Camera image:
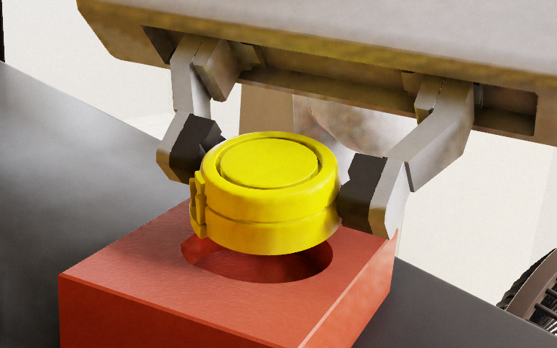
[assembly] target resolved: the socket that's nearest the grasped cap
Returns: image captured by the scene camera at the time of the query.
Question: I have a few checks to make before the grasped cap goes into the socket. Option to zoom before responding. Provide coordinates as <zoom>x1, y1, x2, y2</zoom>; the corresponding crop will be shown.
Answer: <zoom>70, 28, 390, 348</zoom>
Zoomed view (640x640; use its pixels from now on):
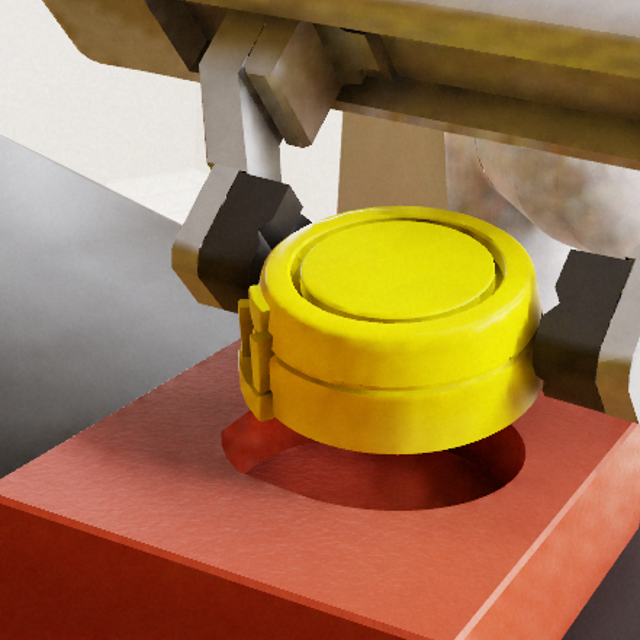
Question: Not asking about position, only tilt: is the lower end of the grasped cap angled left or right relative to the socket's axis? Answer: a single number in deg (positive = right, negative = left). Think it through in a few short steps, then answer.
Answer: Lower end at (392, 371)
10 mm back along its center line: (391, 315)
If it were straight, that would be at (396, 309)
The difference has a component of 5.5 px left
At about 6.72 px/mm, that's 5.5 / 6.72 = 0.8 mm
Its top leans asin(0.8 / 10) = 5° that way, so its lower end points right
=> 5
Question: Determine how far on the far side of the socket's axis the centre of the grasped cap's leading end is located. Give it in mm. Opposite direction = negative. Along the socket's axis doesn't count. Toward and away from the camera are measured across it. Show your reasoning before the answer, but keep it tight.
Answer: Lower end at (392, 371), socket at (374, 440)
Gap along the axis ≈ 12.0 mm
Pushed straight in, it lands at (387, 442)
Its miss has a component of 1.1 px toward the camera
Scale that way ≈ 2.88 px/mm
Offset = 1.1 / 2.88 = 0.4 mm
=> -0.4
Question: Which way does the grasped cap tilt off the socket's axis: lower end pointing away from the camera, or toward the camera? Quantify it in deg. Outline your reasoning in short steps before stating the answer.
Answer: If it were straight, the grasped cap would be seen about 66° from end-on
It's seen about 56° from end-on
Its top leans 66 - 56 = 10° toward the camera, so its lower end points away from the camera
=> Away, 10 deg
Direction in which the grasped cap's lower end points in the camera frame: [0.01, 0.86, 0.51]
